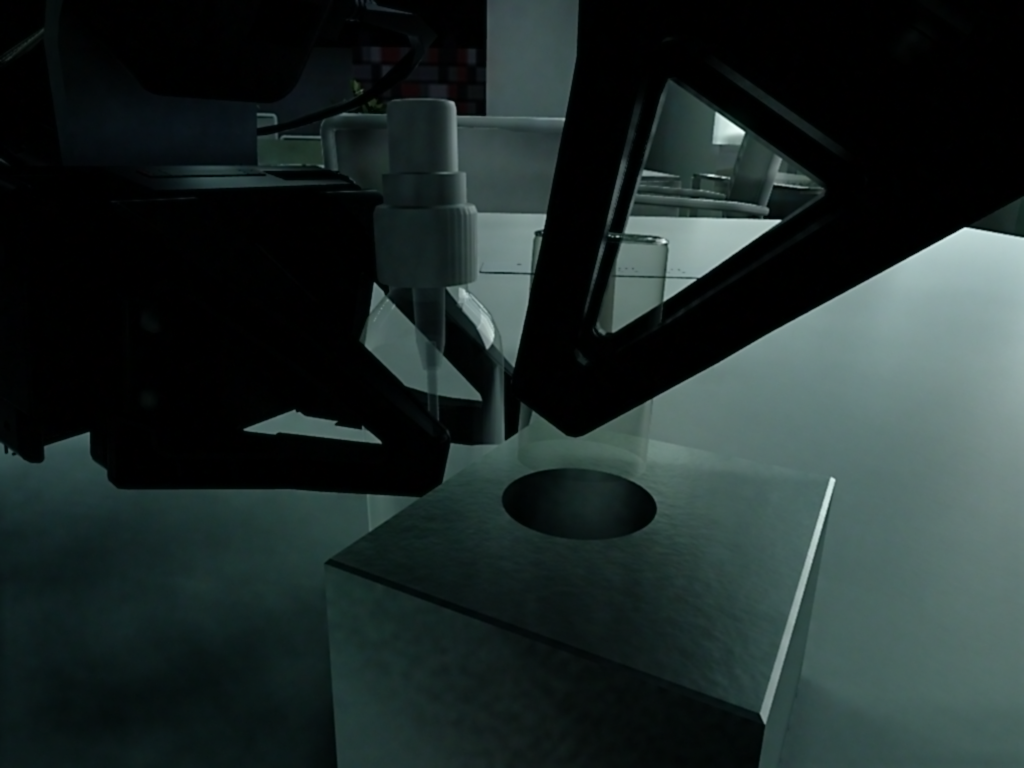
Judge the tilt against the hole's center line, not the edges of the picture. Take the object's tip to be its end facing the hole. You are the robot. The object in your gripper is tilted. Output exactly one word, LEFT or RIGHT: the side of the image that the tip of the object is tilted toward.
LEFT
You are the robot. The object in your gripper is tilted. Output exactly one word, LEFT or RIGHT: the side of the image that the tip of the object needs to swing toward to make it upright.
RIGHT
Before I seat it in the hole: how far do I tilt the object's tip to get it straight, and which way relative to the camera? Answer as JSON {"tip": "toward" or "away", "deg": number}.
{"tip": "away", "deg": 5}
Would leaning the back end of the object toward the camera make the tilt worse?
No
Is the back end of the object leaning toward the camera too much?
No
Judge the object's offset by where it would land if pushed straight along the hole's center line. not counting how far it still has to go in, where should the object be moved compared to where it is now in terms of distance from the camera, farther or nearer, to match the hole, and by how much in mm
nearer, 8 mm
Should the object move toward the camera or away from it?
toward
